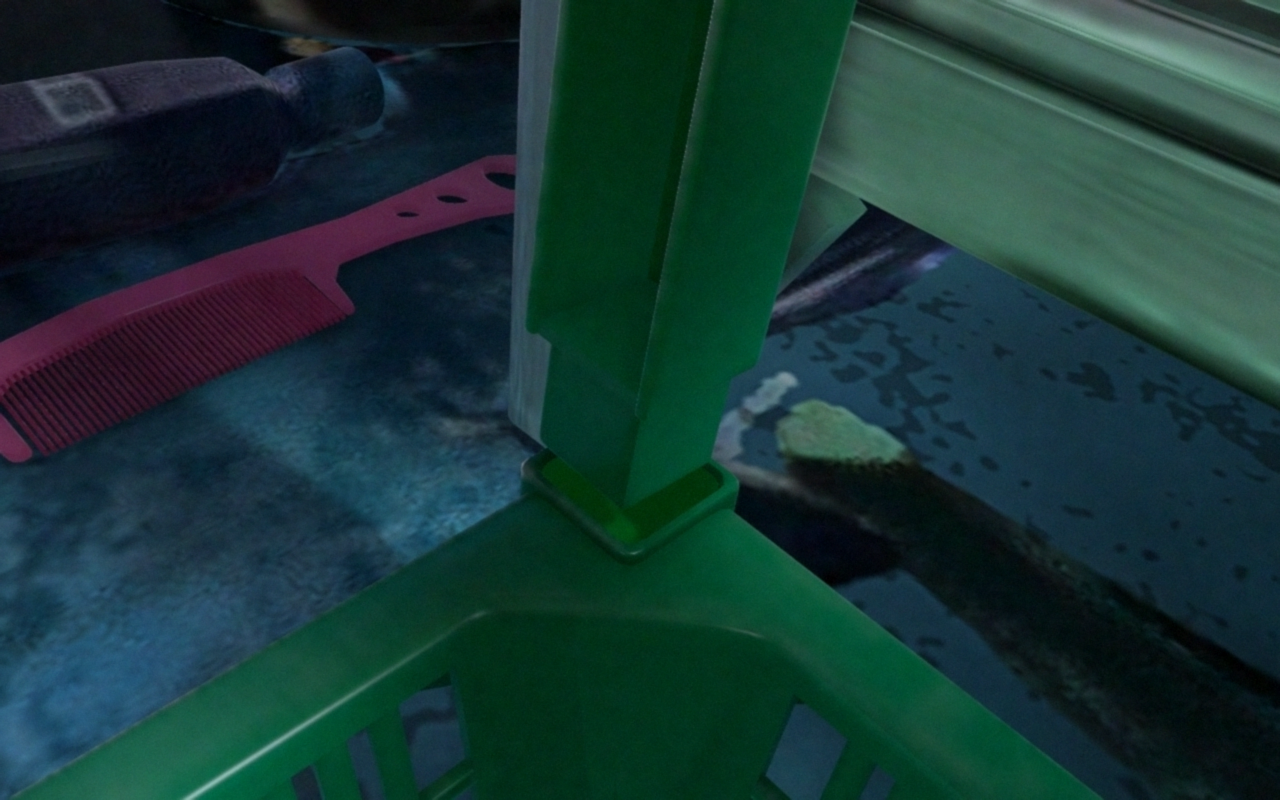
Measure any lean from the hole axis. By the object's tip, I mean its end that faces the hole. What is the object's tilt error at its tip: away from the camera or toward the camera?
The tip is off by 2° toward the camera.
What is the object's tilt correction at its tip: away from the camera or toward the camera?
The tip needs 2° away from the camera.
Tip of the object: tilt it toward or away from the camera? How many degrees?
Away, 2°
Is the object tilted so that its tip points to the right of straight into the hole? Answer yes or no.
no
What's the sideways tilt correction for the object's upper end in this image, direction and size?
Left, 3°
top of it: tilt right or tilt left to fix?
left
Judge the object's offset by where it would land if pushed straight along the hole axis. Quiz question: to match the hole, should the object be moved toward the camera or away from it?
Toward it
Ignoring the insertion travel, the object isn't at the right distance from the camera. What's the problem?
It's too far from the camera.
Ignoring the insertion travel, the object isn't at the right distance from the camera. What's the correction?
Bring it closer to the camera.
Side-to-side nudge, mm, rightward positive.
1 mm
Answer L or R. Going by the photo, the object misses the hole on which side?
L
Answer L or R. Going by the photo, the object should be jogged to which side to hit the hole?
R
